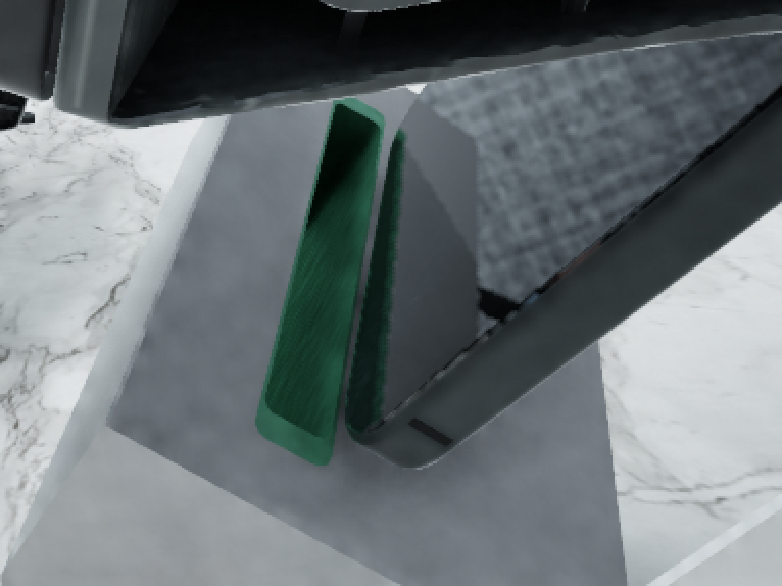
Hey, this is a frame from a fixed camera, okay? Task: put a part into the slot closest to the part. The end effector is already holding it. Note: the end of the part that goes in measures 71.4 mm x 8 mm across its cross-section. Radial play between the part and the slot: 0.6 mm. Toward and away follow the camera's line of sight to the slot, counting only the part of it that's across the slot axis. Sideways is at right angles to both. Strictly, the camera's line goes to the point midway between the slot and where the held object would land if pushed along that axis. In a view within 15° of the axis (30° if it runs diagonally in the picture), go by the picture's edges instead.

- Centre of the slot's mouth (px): (333, 239)
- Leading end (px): (388, 276)
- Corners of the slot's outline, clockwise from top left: (336, 100), (382, 126), (330, 443), (262, 407)
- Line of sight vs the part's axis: 53°
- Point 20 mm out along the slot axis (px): (406, 145)
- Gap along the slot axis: 5 mm
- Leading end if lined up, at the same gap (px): (349, 219)
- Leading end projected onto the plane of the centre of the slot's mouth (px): (371, 297)
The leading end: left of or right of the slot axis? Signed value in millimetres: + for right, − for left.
9
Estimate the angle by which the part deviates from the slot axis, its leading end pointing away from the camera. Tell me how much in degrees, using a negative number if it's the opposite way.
2
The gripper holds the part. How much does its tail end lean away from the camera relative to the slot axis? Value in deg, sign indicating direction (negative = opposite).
-2
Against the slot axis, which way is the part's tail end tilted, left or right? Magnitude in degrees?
Right, 5°
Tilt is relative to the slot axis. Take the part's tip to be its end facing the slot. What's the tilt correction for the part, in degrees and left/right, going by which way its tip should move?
5° right
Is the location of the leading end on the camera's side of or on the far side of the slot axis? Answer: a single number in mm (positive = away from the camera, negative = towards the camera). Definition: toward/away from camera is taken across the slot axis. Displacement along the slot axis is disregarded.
-5
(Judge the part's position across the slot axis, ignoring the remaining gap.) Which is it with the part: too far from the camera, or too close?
Too close to the camera, 5 mm.
